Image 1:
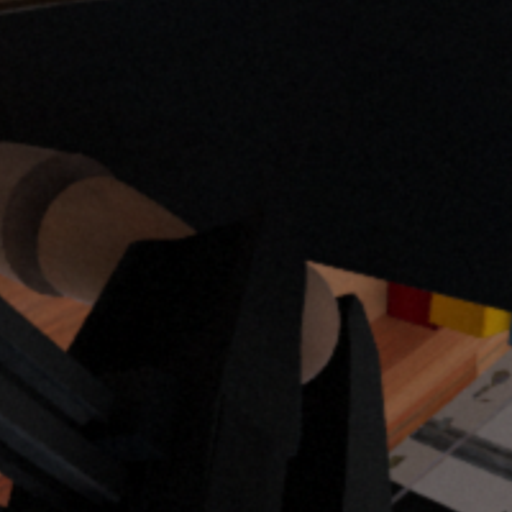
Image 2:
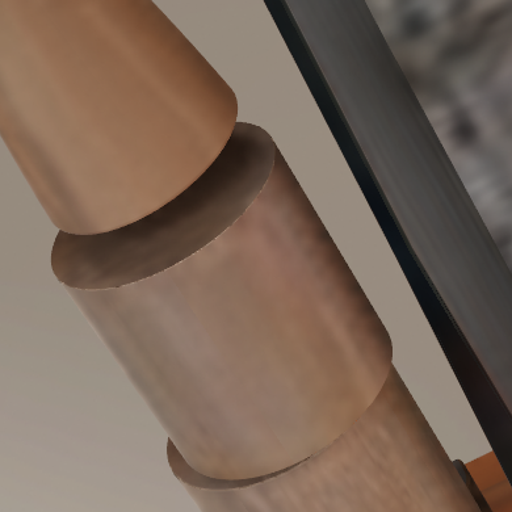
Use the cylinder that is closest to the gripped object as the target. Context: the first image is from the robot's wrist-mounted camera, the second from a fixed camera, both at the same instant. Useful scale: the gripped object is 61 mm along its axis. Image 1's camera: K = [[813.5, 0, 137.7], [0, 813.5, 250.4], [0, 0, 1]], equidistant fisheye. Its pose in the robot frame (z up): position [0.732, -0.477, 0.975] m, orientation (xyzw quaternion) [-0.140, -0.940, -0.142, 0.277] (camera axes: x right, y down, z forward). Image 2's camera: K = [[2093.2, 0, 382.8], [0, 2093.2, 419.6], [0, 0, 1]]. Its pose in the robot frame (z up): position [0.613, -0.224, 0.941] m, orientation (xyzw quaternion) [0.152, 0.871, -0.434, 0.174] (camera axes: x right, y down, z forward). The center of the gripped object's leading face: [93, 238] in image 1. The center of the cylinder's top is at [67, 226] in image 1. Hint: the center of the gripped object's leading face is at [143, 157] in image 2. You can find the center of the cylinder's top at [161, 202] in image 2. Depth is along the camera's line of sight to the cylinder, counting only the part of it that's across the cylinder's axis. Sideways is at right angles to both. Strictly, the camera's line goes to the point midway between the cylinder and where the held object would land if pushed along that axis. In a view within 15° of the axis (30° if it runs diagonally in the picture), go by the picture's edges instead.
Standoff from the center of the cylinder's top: 6.8 mm
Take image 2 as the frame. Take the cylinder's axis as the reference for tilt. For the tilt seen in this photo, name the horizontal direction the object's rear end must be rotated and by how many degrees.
Right, 3°
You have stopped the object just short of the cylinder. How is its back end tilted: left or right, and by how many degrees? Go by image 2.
Left, 3°
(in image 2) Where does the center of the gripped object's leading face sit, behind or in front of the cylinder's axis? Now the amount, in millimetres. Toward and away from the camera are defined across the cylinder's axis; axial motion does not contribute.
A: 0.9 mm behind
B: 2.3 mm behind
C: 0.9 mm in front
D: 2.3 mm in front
D
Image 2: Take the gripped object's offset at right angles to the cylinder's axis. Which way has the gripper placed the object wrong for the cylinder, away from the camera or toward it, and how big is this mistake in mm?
Toward the camera, 2.3 mm.
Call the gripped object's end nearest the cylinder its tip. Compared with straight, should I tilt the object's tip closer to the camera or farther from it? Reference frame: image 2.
Closer to the camera.
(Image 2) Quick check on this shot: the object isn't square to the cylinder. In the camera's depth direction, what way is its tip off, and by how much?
Away from the camera, 2°
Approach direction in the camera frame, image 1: [-0.56, -0.19, 0.81]
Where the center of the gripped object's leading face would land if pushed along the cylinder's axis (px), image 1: [75, 232]
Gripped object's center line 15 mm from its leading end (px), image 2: [66, 52]
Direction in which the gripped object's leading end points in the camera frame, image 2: [0.47, 0.66, 0.59]
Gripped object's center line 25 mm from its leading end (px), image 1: [166, 273]
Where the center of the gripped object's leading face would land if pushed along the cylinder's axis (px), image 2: [174, 205]
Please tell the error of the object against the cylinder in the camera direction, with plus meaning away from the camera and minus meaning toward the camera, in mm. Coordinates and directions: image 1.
+2.4 mm
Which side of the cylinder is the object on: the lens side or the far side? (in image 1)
the far side
